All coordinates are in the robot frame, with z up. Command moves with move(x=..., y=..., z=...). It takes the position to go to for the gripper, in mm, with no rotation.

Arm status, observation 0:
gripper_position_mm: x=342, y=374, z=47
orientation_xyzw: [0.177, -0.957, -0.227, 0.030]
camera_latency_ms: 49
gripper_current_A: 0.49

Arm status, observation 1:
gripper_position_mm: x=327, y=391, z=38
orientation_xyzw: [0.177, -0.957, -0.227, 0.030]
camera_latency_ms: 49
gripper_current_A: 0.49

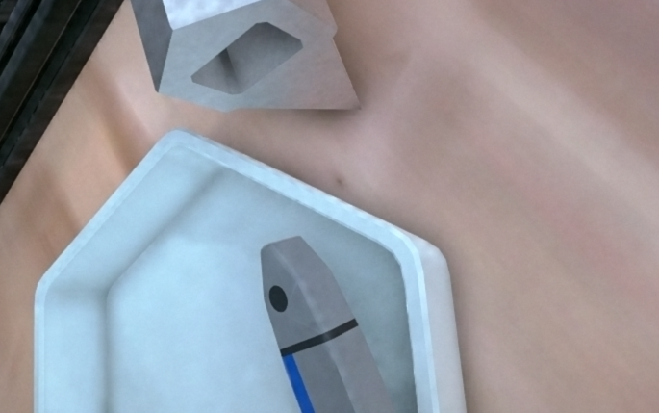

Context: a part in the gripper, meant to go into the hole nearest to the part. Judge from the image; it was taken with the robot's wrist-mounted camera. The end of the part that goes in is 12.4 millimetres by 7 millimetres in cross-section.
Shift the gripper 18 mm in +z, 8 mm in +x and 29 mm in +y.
move(x=335, y=420, z=56)
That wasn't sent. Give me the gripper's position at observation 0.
x=342, y=374, z=47
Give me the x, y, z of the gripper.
x=327, y=391, z=38
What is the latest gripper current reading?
0.49 A
